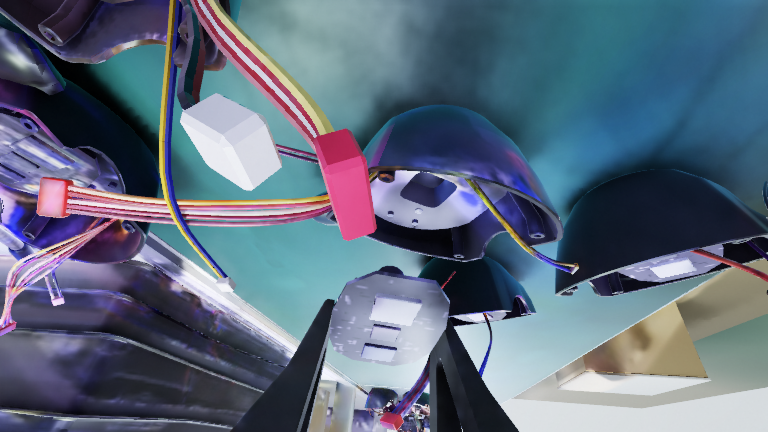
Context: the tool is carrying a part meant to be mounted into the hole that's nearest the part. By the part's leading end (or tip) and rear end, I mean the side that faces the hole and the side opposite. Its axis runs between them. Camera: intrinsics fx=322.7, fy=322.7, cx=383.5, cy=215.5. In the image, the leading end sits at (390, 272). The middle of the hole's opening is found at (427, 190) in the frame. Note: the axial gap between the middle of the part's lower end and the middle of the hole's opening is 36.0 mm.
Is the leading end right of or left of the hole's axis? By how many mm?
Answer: left, 14.8 mm
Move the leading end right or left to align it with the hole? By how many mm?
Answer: right, 14.8 mm
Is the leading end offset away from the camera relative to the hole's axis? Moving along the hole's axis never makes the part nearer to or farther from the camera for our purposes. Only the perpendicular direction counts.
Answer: yes
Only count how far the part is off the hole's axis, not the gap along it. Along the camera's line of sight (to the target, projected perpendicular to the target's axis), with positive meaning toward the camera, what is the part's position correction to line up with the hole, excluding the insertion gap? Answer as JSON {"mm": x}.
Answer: {"mm": 11.3}
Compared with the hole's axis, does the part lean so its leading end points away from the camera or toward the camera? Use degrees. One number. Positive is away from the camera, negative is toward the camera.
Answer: 12
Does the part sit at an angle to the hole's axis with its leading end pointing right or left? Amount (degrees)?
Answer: left, 1 degree
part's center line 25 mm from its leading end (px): (386, 328)
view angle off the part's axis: 53 degrees
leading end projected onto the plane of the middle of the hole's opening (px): (395, 204)
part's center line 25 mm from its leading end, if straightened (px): (385, 333)
